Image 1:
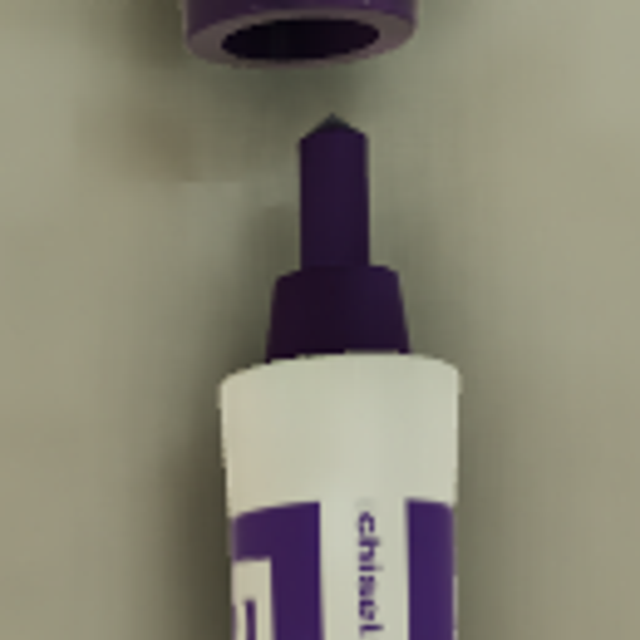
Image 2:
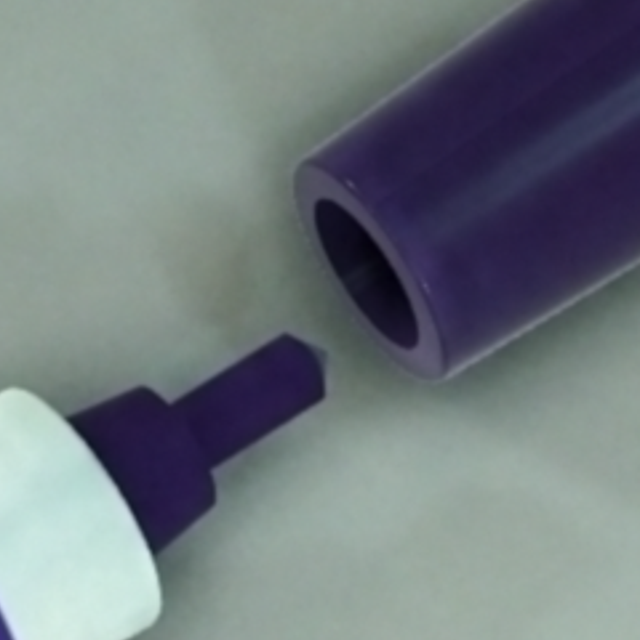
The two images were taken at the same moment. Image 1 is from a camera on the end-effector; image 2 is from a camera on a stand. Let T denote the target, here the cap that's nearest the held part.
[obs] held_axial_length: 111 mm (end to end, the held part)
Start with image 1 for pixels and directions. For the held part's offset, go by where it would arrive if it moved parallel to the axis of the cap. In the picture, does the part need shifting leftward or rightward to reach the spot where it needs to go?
It needs shifting leftward.
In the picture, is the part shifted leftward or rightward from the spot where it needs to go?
It's shifted rightward.
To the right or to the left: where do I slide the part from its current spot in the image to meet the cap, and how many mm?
To the left, 2.3 mm
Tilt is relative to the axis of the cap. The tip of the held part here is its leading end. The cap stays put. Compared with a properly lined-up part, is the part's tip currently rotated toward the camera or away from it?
The tip is rotated 4° away from the camera.
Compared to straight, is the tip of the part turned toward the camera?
No
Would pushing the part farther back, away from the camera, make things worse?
Yes
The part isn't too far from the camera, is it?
Yes, it is.
